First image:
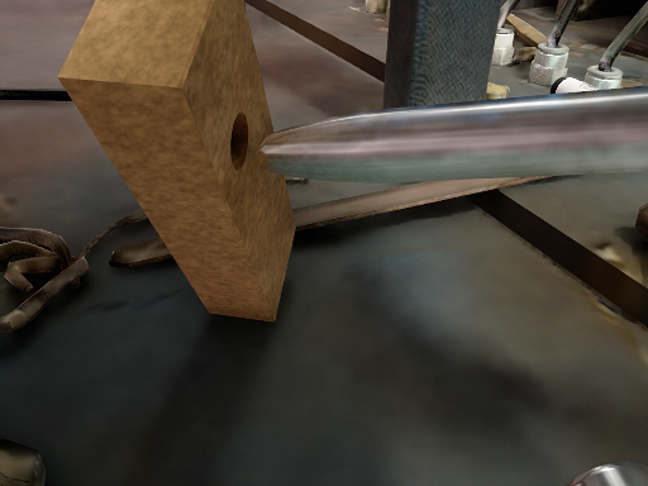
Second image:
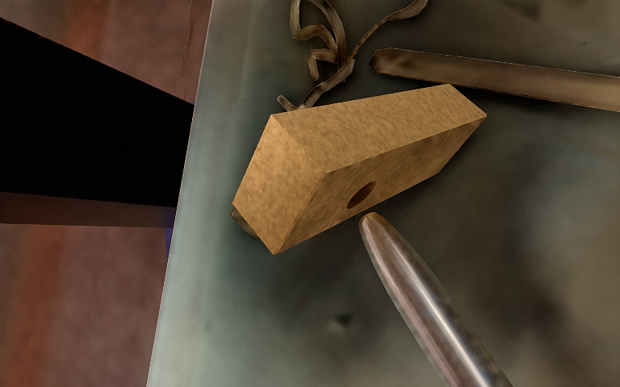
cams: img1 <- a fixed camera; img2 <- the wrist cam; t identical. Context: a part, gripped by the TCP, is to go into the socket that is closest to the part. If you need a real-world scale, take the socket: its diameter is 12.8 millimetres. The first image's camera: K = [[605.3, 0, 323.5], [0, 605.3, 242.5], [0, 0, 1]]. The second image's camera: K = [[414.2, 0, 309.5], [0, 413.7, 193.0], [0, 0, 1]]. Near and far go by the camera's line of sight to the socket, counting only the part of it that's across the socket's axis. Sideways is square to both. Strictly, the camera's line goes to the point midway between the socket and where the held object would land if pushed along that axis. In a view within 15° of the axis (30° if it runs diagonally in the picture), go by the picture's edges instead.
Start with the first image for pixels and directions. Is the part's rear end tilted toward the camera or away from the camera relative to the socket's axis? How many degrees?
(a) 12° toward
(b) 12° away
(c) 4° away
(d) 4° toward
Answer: a
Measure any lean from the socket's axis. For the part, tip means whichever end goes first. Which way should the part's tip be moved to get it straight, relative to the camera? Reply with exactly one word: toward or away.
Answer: toward
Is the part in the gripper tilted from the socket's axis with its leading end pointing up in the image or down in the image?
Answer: Down
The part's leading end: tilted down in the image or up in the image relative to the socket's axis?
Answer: Down
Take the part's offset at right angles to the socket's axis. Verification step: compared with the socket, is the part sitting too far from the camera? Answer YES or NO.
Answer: NO
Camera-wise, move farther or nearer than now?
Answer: Farther
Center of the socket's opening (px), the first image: [239, 141]
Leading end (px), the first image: [262, 154]
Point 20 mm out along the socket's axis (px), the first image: [328, 150]
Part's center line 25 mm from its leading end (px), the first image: [374, 147]
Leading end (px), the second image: [366, 217]
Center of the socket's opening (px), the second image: [361, 195]
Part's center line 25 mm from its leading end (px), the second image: [409, 282]
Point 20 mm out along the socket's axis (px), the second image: [404, 240]
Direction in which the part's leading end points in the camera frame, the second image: [-0.44, -0.75, 0.50]
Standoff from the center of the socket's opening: 6 mm
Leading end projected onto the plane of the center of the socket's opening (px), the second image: [353, 203]
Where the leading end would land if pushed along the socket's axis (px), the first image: [234, 151]
